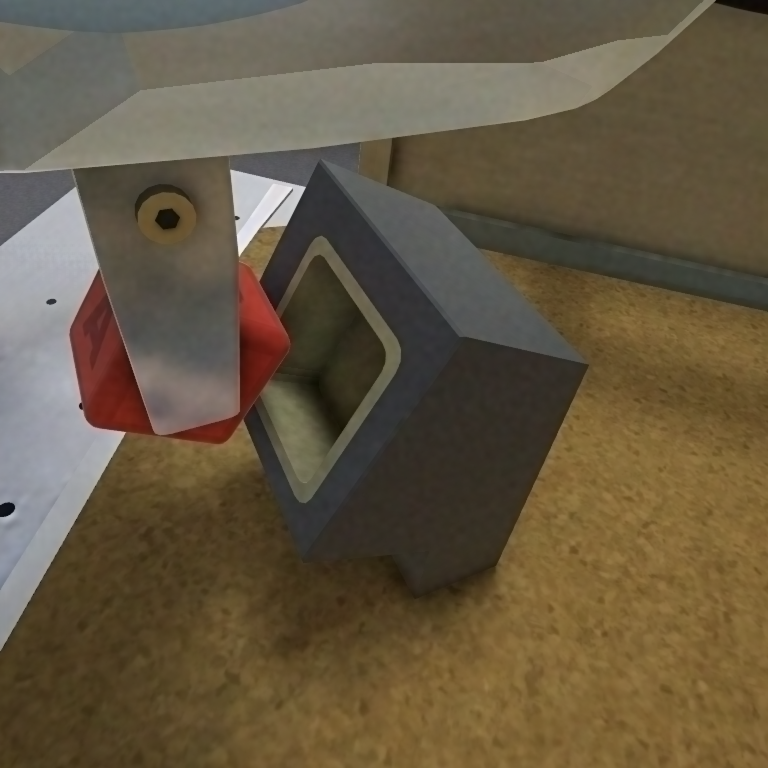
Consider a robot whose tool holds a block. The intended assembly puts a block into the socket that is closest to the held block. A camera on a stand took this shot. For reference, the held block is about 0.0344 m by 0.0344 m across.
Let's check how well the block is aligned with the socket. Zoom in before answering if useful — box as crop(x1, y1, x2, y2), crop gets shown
crop(40, 200, 460, 620)
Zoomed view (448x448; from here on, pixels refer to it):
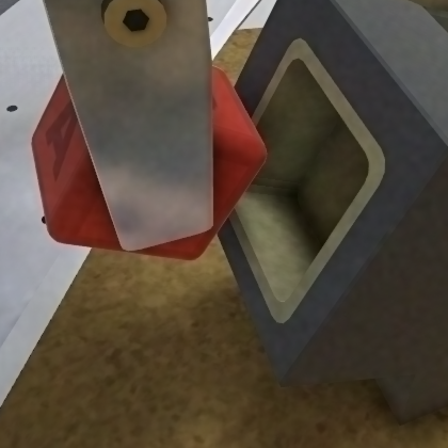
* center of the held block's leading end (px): (215, 165)
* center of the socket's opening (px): (288, 177)
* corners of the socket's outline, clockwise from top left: (296, 50), (375, 167), (280, 310), (224, 185)
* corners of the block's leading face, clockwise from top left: (228, 70), (275, 155), (201, 264), (166, 172)
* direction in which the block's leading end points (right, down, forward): [0.71, 0.19, 0.68]
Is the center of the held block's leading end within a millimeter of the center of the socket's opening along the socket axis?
no
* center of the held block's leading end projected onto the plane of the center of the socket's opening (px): (239, 168)
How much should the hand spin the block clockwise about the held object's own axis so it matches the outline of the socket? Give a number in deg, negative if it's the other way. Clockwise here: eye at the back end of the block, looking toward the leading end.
+0.7
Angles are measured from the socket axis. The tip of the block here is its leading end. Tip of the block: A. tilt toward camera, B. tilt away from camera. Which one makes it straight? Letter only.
A
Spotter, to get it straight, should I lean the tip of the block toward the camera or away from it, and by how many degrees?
Toward the camera, 2.9°
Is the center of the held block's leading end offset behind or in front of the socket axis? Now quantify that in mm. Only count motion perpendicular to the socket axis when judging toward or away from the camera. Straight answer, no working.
22 mm behind
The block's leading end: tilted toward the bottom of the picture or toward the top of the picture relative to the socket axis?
down
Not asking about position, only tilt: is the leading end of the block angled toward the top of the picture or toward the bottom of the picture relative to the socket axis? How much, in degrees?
5.2° down
